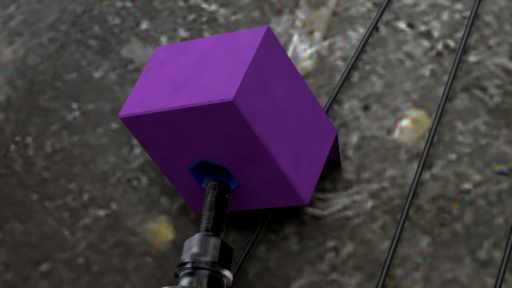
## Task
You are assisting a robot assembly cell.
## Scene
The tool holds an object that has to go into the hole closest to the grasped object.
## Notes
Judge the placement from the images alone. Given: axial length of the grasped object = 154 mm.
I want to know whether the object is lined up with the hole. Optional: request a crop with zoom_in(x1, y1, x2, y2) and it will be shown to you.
zoom_in(80, 78, 290, 288)
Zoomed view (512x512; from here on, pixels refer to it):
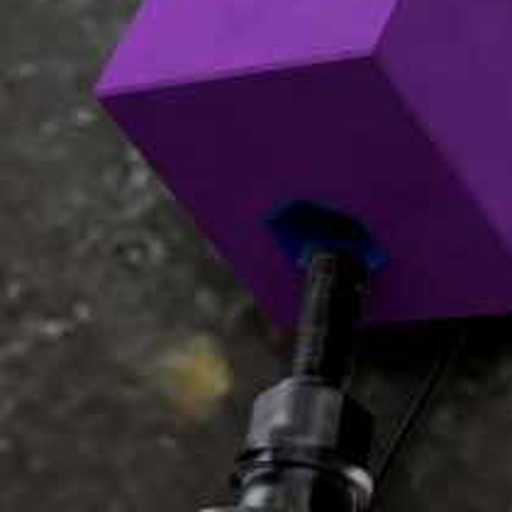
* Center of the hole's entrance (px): (326, 242)
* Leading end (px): (339, 260)
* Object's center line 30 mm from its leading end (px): (300, 488)
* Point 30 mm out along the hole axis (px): (233, 438)
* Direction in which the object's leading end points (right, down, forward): [0.14, -0.86, 0.50]
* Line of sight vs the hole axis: 56 degrees
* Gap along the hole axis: 2.1 mm
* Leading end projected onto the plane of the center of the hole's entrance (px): (345, 247)
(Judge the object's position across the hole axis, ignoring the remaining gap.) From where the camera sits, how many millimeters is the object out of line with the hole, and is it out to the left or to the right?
2.4 mm, to the right
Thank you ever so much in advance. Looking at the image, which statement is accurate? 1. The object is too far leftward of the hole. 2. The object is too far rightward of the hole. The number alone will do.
2
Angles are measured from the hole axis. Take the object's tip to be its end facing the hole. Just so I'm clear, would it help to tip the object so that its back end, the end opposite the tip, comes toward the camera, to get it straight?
Yes
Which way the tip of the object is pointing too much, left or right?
It points too much to the left.
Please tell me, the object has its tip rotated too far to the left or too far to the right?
Too far to the left.
